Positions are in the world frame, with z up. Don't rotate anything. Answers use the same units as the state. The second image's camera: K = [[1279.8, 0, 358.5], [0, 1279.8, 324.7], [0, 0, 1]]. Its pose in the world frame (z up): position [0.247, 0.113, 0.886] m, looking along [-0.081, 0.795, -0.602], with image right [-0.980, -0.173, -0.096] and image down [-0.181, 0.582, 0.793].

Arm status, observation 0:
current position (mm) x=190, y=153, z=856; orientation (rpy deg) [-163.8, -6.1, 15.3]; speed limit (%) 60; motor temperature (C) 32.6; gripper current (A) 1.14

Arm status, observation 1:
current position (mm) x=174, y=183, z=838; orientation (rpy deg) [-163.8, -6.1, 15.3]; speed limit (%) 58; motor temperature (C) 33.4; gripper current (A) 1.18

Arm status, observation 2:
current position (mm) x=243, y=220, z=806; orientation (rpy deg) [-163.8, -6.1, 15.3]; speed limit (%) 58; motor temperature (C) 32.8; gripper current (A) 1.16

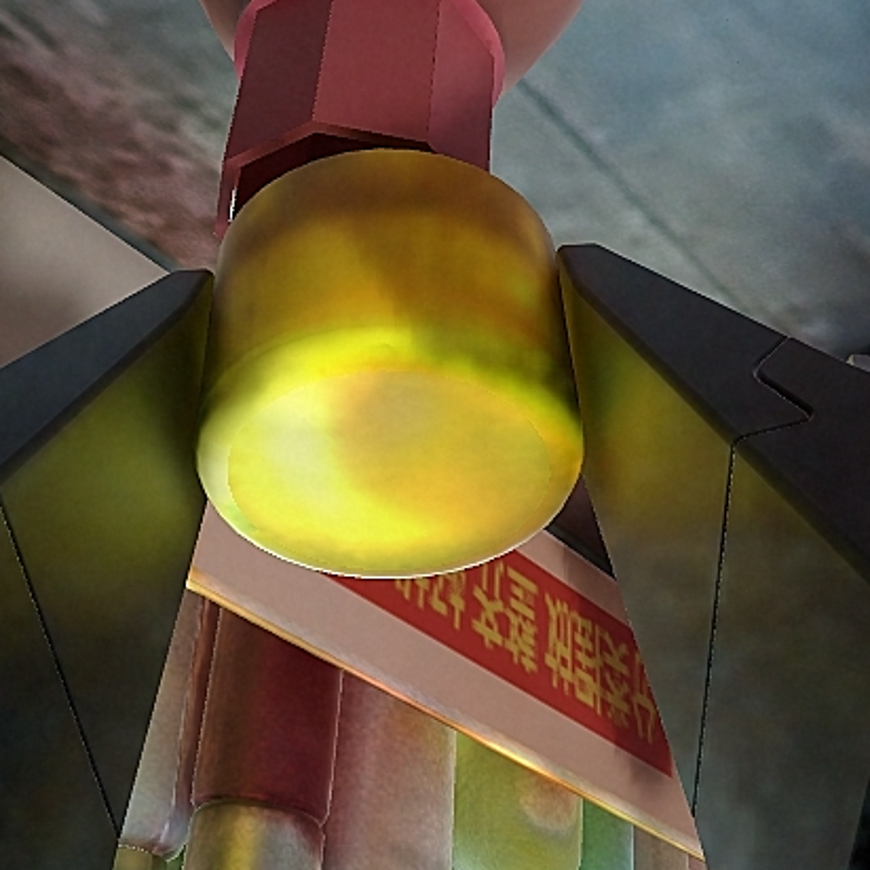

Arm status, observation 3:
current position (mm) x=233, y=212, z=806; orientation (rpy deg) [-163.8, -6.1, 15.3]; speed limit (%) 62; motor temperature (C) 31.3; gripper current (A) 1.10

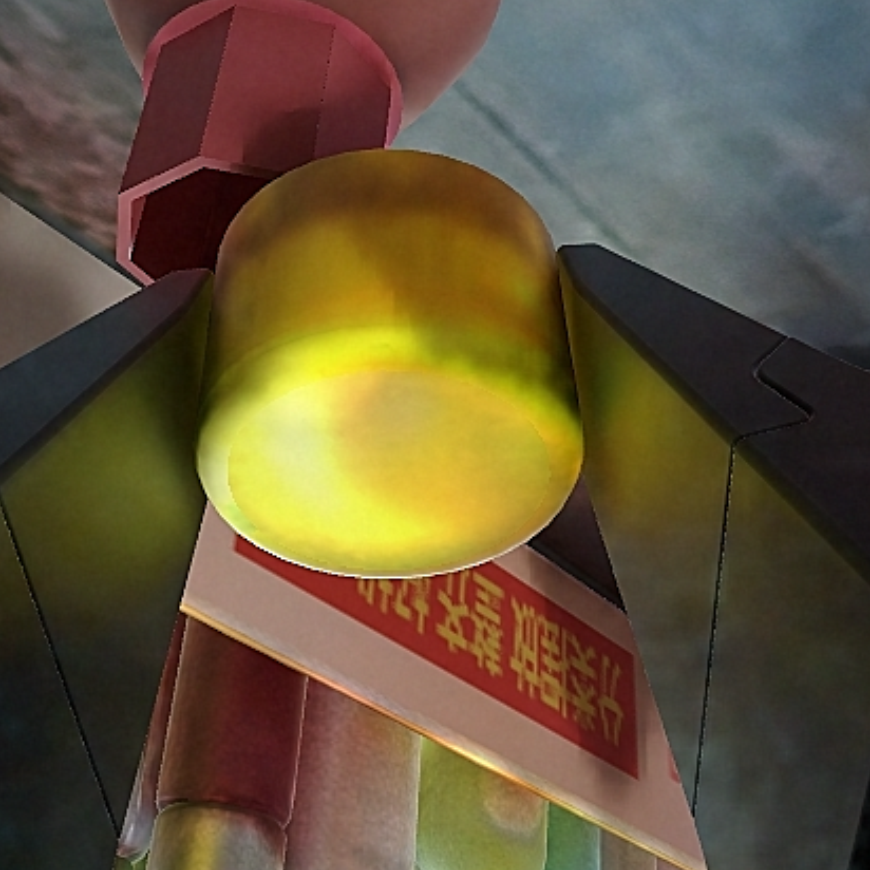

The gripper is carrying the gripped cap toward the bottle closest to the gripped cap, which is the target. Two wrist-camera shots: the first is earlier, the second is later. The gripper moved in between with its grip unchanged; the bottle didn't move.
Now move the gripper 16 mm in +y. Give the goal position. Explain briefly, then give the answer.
Now at x=233, y=212, z=806
Move by x=0, y=16, z=0
x: 233 + 0 = 233
y: 212 + 16 = 228
z: 806 + 0 = 806
Answer: x=233, y=228, z=806
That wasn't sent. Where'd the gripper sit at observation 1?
x=174, y=183, z=838
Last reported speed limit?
62%
